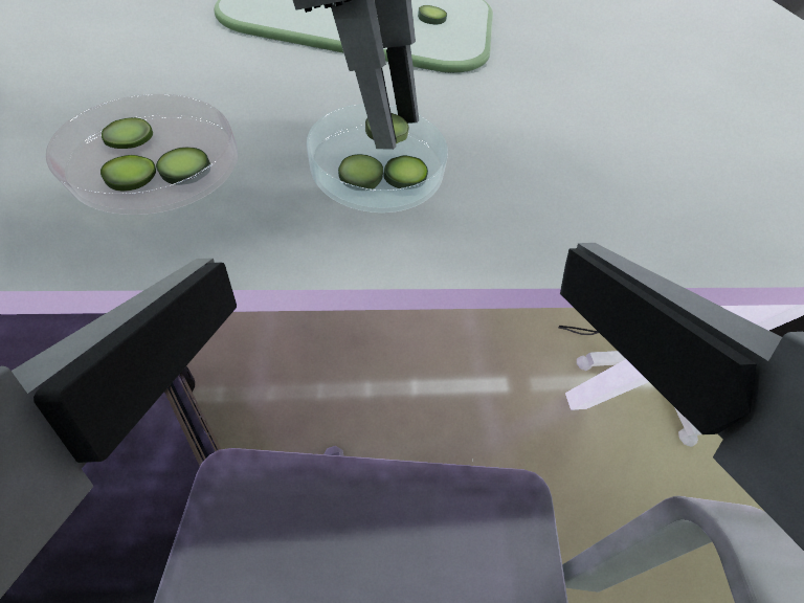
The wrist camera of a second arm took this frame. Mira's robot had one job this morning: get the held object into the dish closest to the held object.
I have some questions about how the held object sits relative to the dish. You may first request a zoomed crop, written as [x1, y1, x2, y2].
[270, 0, 570, 300]
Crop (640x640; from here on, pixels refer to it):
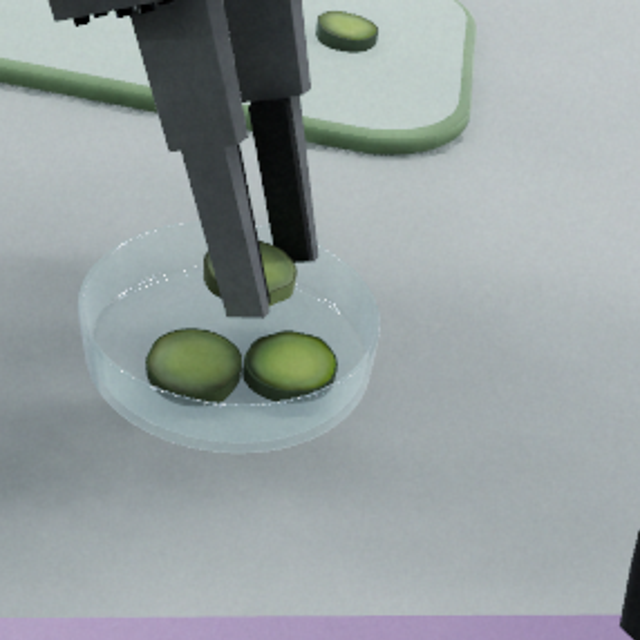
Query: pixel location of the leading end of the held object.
(251, 280)
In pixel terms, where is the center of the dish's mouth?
(232, 303)
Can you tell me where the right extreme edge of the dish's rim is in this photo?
(375, 315)
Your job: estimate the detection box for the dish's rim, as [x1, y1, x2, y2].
[83, 222, 374, 403]
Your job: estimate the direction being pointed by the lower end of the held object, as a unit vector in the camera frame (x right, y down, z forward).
[-0.14, 0.55, 0.82]
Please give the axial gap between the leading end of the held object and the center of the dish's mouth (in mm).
2.3 mm
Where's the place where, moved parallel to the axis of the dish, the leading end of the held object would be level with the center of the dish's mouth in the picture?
(250, 286)
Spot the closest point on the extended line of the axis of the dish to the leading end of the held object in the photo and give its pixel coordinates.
(232, 297)
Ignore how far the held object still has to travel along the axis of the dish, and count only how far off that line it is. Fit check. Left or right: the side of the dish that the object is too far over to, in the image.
Right
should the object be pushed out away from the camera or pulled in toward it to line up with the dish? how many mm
pulled in toward the camera, 10.2 mm
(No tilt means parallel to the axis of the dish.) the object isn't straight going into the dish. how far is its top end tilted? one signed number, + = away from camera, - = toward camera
+3°
